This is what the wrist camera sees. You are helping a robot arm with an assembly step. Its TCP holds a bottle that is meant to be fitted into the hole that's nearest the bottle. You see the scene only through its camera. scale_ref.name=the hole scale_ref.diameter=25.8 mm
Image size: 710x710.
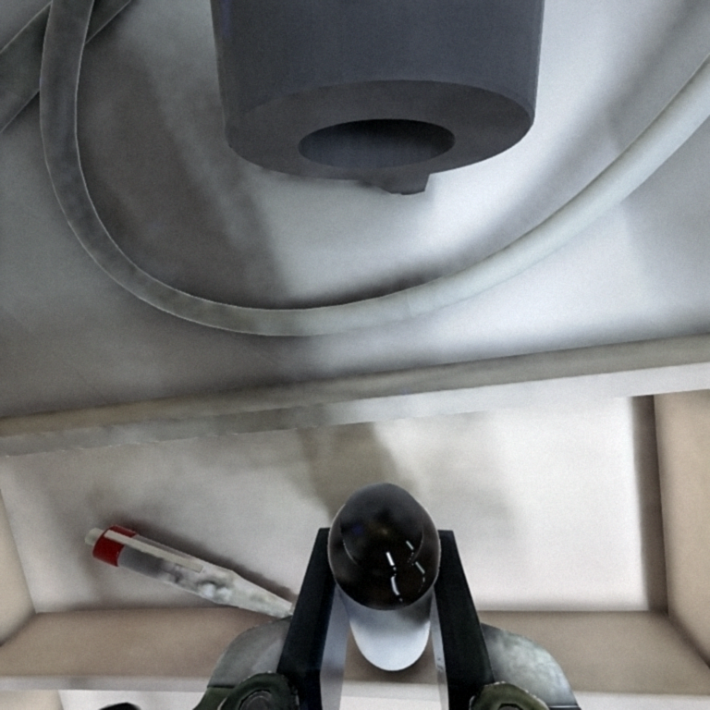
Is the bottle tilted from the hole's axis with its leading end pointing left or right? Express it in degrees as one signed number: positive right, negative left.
-2
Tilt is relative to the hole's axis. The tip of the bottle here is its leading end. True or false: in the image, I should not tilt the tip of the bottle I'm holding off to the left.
True
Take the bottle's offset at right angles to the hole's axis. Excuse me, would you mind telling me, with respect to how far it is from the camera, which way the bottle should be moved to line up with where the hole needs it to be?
Farther from the camera
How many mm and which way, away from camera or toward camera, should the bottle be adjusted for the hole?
7.4 mm away from the camera.
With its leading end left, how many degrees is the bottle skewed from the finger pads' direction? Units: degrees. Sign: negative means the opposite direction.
-1
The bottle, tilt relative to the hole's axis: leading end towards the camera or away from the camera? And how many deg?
Towards, 26°
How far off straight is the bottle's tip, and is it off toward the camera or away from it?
26°, toward the camera
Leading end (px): [381, 520]
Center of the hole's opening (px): [375, 148]
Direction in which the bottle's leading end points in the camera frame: [-0.09, -0.76, -0.64]
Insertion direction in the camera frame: [-0.03, -0.97, -0.25]
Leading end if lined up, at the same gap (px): [379, 496]
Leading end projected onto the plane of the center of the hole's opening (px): [377, 133]
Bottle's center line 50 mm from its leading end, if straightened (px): [383, 706]
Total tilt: 26°
